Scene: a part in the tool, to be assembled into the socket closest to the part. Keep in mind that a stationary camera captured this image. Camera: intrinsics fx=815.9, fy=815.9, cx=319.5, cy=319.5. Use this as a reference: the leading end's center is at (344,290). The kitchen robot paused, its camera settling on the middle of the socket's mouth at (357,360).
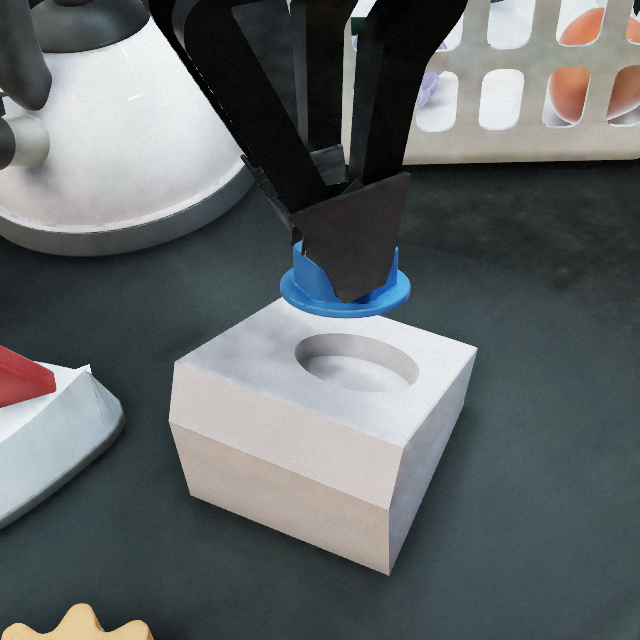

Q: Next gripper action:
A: Swing the part's back end 9° to the right and 5° further from the camera, pivoting on its leading end. Move the part 6.9 mm to the right and 4.0 mm further from the camera. Then push it straight in.
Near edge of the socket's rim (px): (352,389)
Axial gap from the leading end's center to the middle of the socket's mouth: 21.5 mm
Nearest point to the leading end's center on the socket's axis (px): (371,289)
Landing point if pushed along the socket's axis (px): (331,362)
